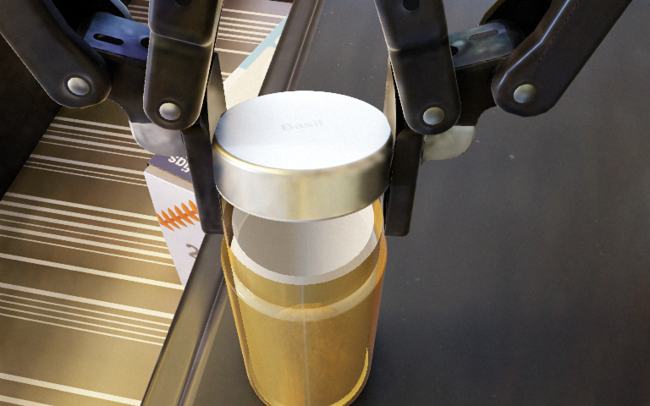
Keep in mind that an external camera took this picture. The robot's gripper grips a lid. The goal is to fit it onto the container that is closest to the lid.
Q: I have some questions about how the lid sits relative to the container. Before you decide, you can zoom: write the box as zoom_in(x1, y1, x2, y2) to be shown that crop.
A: zoom_in(120, 60, 450, 390)
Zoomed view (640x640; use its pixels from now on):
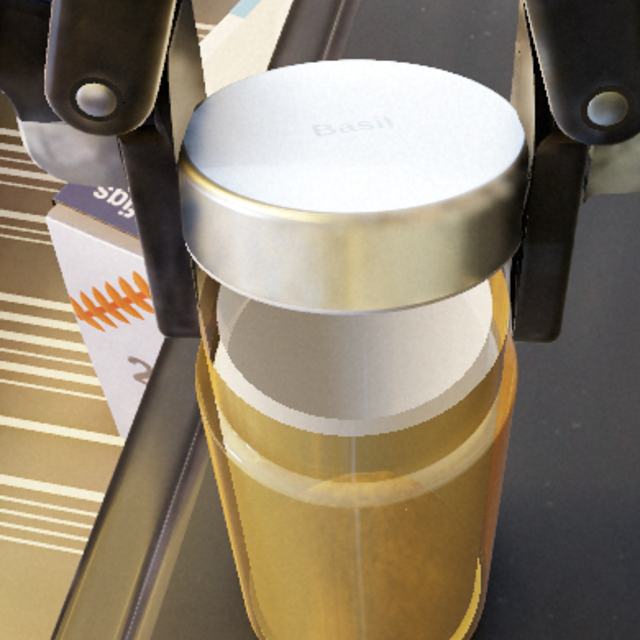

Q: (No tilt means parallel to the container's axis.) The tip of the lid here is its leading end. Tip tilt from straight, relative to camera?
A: 18.6° toward the camera.

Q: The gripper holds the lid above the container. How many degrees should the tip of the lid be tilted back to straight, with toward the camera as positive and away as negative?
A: -18.6°

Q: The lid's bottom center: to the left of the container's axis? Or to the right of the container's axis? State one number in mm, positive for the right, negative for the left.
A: 0.4

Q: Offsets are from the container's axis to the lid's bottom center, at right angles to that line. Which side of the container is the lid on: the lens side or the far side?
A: the far side

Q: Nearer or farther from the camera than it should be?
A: farther

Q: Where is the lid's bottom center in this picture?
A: (354, 218)

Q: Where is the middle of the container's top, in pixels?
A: (356, 353)

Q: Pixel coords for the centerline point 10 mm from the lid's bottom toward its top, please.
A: (353, 150)

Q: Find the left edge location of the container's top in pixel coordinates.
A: (198, 359)

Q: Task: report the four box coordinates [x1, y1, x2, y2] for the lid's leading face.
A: [182, 141, 525, 316]

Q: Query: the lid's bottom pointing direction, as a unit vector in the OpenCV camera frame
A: [0.00, 0.84, 0.55]

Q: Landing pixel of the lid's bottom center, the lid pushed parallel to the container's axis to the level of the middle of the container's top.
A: (357, 285)

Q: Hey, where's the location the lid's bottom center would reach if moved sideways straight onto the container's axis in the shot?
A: (354, 288)
